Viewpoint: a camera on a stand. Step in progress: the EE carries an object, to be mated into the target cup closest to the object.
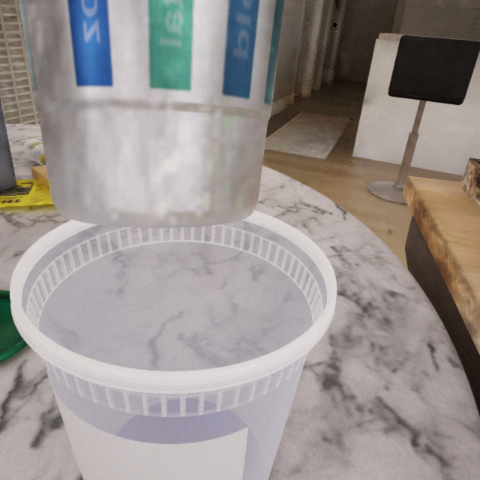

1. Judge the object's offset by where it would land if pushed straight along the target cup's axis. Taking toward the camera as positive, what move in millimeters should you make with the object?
-1.1 mm
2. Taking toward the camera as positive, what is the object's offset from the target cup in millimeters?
1.1 mm
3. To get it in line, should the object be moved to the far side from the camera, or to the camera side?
To the far side from the camera, 1.1 mm.
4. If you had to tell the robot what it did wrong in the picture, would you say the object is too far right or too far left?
I'd say it's too far left.
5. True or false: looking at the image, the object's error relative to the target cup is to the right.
False
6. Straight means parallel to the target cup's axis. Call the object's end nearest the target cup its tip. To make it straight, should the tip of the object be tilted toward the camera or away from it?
The tip should be tilted 15° away from the camera.
